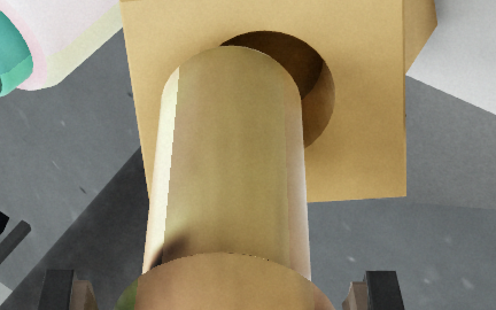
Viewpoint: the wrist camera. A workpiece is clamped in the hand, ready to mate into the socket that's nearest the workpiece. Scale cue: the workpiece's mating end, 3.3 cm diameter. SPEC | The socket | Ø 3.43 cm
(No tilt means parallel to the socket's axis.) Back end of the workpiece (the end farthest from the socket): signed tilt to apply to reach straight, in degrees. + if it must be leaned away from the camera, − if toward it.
-10°
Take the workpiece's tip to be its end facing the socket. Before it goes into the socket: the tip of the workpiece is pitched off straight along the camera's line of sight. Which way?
Toward the lens
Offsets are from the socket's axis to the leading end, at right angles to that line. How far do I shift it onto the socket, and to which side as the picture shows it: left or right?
7.9 mm to the right
